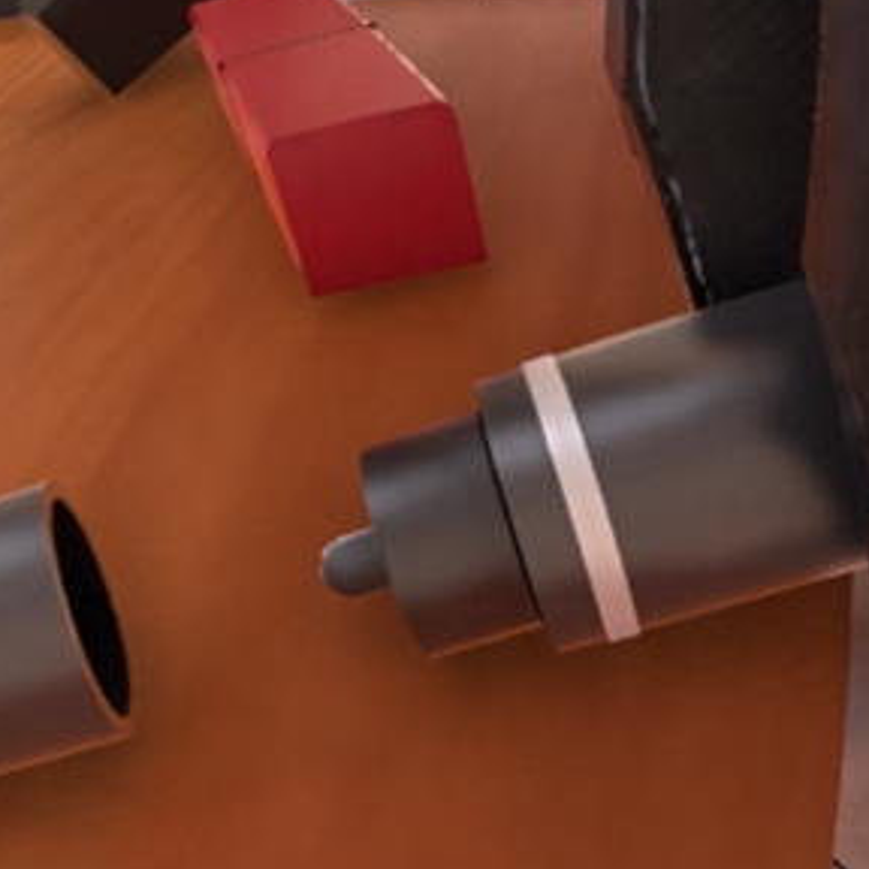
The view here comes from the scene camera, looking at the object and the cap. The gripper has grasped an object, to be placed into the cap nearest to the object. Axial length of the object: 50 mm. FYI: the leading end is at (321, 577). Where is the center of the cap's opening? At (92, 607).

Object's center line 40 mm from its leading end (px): (812, 428)
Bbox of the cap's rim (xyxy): [48, 498, 130, 719]
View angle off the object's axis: 76.1°
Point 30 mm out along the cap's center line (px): (461, 494)
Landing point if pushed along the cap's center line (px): (108, 642)
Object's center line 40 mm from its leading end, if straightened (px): (780, 444)

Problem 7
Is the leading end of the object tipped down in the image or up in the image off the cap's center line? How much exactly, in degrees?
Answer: Down, 1.0°

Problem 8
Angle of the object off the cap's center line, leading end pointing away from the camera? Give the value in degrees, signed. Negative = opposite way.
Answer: 14.1

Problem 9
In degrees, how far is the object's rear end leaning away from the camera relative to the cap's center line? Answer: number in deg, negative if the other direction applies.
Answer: -14.1

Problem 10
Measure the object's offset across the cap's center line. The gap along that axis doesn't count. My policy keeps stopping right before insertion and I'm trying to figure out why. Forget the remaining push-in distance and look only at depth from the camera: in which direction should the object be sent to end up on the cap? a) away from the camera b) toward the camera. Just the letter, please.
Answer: b

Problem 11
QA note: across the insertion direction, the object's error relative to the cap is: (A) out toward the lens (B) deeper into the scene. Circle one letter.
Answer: B

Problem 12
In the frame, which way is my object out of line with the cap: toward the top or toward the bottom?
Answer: bottom

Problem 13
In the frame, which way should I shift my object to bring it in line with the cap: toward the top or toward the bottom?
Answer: top
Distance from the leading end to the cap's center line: 3.8 mm
